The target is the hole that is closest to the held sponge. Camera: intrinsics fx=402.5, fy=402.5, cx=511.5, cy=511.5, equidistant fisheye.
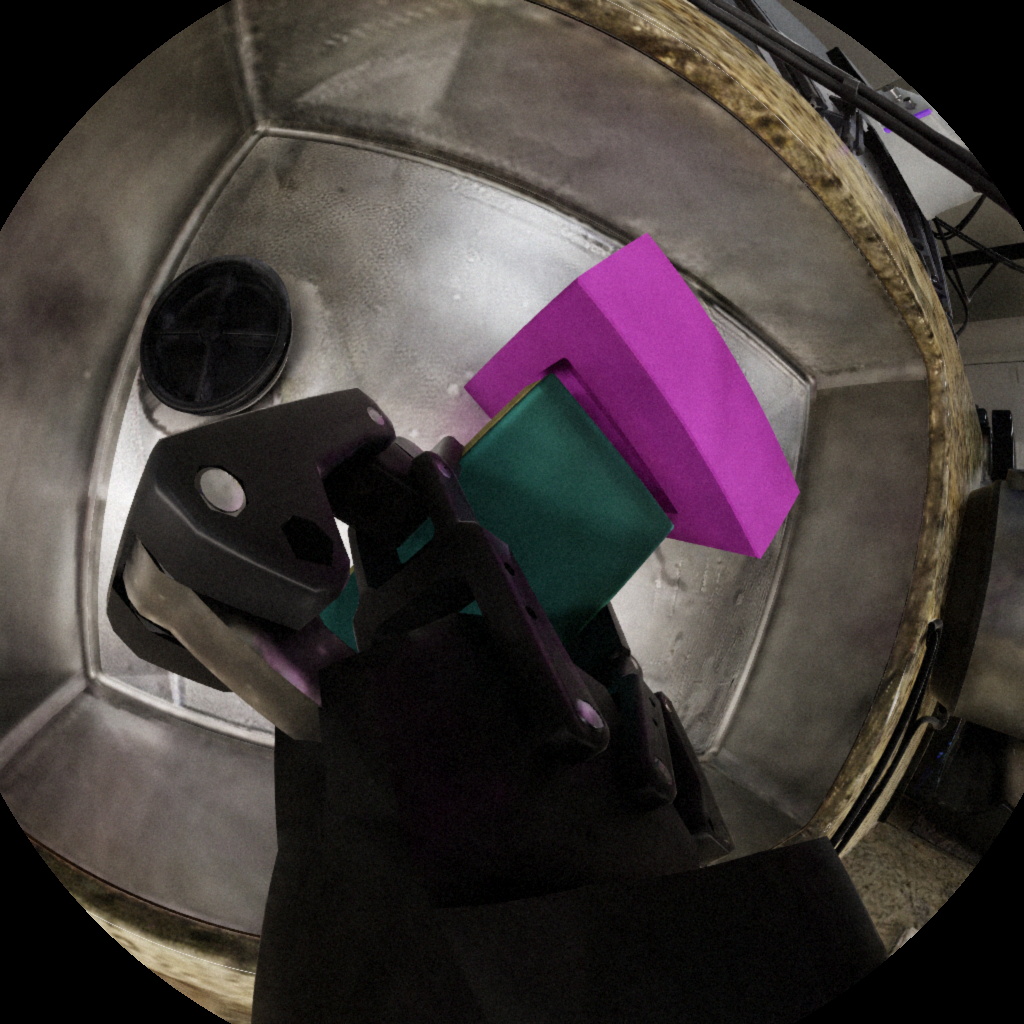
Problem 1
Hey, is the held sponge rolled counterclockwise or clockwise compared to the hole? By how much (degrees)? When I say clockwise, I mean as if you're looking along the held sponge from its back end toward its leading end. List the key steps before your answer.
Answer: Across its leading end, its midline runs from (539, 377) to (657, 519)
Matched to the hole, that would run from (538, 377) to (658, 519)
So it's rolled about 1° clockwise
Answer: clockwise, 1°
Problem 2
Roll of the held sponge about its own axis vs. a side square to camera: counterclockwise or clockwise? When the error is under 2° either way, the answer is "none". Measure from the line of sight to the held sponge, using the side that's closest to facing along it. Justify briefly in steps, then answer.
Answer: Across its leading end, its midline runs from (539, 377) to (657, 519)
Square to the camera, that would run from (531, 387) to (674, 520)
So it's rolled about 21° clockwise
Answer: clockwise
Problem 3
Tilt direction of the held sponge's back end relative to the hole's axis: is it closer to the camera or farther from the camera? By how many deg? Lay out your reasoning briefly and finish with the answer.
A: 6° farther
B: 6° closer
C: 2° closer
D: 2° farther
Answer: Leading end at (604, 452)
30 mm back along its center line: (545, 515)
If it were straight, that would be at (545, 513)
The difference has a component of 2.1 px farther from the camera
At about 0.68 px/mm, that's 2.1 / 0.68 = 3.1 mm
Its back end leans asin(3.1 / 30) = 6° that way, so its leading end points closer to the camera
Answer: A
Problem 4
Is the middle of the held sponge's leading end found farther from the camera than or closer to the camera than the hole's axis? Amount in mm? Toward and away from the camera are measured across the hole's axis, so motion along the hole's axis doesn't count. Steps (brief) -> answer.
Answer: Leading end at (604, 452), hole at (608, 443)
Gap along the axis ≈ 6.3 mm
Pushed straight in, it lands at (615, 441)
Its miss has a component of 6.4 px closer to the camera
Scale that way ≈ 1.25 px/mm
Offset = 6.4 / 1.25 = 5.1 mm
Answer: closer, 5.1 mm
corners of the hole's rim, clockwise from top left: (534, 375), (565, 356), (680, 515), (638, 509)
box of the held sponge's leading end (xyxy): [527, 370, 678, 525]
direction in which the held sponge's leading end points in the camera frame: [0.69, -0.72, 0.07]
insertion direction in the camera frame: [0.70, -0.70, 0.17]
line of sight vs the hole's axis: 64°
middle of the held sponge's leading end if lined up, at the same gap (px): (597, 454)
